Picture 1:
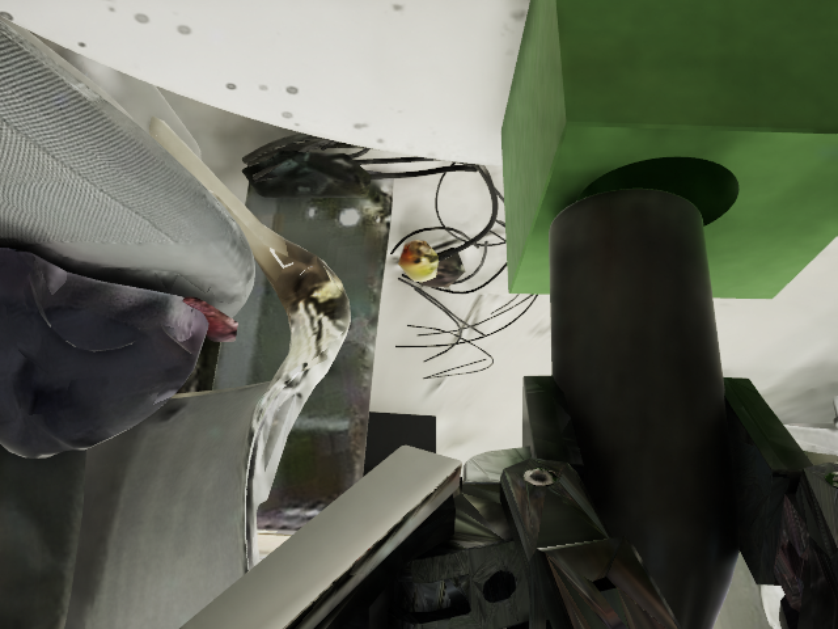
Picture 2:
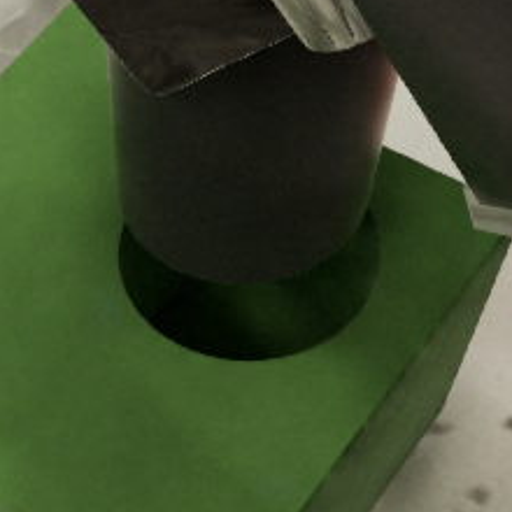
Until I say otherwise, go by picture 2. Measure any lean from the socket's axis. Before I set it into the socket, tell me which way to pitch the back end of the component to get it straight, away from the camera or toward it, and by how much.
Toward the camera by 2°
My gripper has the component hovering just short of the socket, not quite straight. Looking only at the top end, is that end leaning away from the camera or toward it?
Away from the camera.
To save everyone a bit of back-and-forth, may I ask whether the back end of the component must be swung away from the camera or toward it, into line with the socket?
Toward
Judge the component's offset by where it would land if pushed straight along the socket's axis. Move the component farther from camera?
No
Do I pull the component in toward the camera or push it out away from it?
Pull it in toward the camera, 7.3 mm.
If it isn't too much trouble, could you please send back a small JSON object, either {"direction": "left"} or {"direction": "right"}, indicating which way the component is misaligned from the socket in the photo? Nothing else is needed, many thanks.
{"direction": "left"}
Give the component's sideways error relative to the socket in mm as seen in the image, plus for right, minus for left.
-1.3 mm
